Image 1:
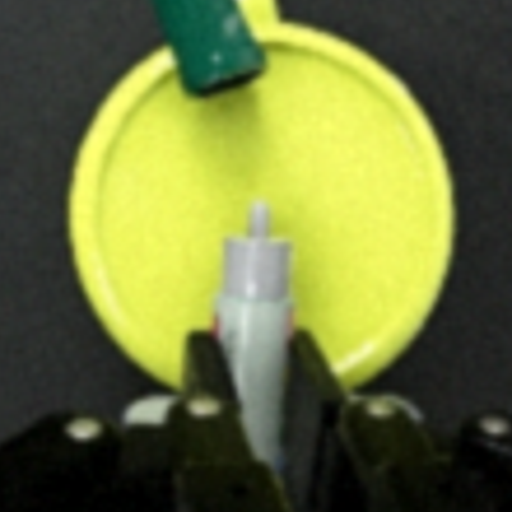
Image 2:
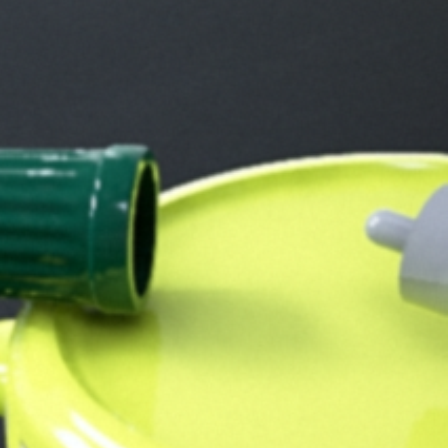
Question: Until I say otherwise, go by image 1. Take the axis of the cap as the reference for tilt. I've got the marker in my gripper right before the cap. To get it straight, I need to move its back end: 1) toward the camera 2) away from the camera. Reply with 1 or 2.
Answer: 1
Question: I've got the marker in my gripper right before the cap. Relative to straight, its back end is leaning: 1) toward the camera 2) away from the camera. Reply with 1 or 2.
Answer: 2
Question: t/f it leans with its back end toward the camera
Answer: false
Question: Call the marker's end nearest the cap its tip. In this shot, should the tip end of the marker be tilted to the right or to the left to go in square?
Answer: It should be tilted to the left.
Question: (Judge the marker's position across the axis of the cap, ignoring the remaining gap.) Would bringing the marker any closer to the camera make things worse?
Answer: Yes
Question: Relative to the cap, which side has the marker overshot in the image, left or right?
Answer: Left
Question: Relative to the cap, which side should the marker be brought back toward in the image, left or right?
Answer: Right
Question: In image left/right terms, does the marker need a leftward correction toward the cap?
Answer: No
